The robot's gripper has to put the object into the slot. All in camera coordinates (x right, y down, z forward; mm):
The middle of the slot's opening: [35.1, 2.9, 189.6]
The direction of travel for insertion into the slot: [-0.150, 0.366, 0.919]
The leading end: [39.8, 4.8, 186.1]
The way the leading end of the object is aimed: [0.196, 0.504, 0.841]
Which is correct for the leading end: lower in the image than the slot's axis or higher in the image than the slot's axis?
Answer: Lower
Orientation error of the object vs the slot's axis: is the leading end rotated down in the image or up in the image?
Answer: Down
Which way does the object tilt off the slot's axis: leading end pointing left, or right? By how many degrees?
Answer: Right, 20°
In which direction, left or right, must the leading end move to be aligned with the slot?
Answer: Left
